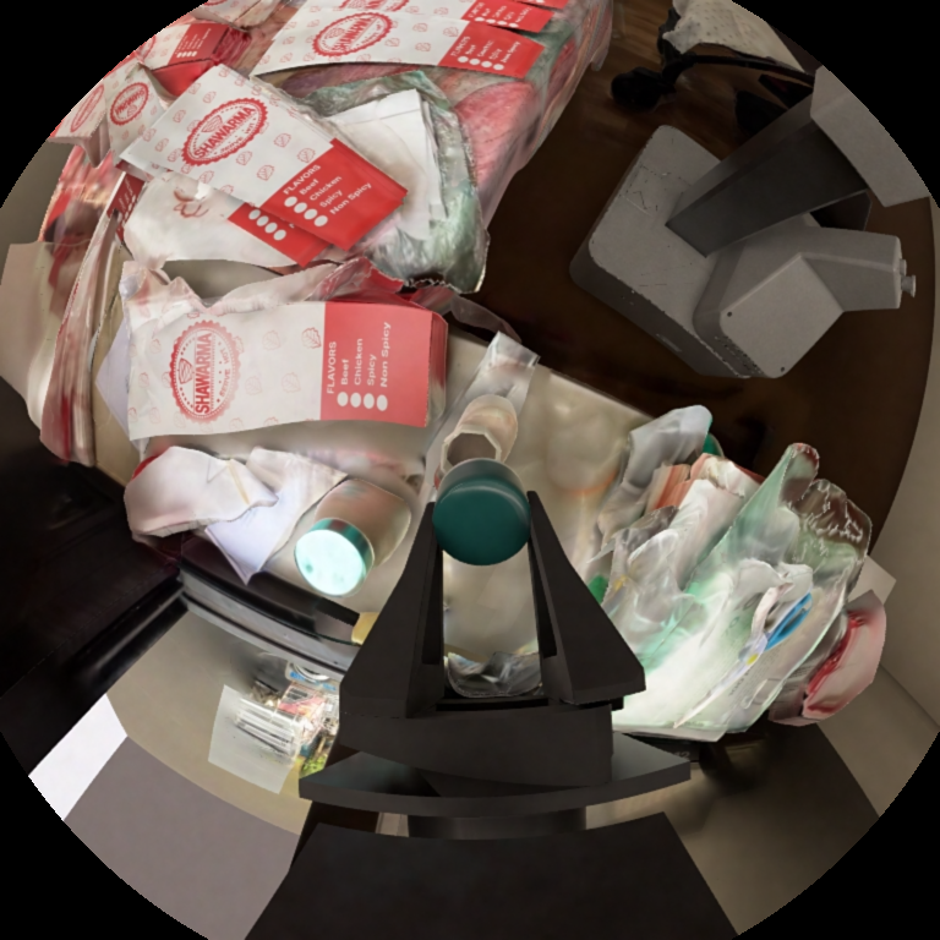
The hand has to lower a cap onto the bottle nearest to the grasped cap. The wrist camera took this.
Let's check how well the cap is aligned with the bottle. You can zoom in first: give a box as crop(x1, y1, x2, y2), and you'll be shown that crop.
crop(410, 410, 590, 590)
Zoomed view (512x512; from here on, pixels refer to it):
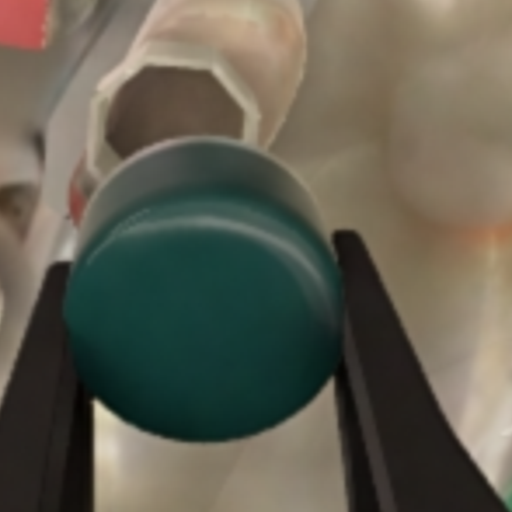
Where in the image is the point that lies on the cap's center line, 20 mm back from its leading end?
(206, 323)
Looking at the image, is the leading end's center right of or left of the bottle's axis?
right
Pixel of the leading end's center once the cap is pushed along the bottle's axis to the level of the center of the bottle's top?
(204, 196)
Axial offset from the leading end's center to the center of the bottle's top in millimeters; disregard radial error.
Unclear when looking along the axis: probably 20 to 38 mm. A look from the side would help.
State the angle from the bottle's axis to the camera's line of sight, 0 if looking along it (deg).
14°
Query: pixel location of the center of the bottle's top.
(171, 141)
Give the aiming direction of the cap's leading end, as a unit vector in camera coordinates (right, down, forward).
[0.00, -0.35, 0.94]
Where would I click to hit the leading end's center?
(202, 255)
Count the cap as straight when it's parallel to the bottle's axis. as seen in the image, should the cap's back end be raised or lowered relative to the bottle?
it should be raised.
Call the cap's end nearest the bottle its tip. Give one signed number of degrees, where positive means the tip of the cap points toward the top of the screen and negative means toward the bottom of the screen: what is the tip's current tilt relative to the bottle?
5
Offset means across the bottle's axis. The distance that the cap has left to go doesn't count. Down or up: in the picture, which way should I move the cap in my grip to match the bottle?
up
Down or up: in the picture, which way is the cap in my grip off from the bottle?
down
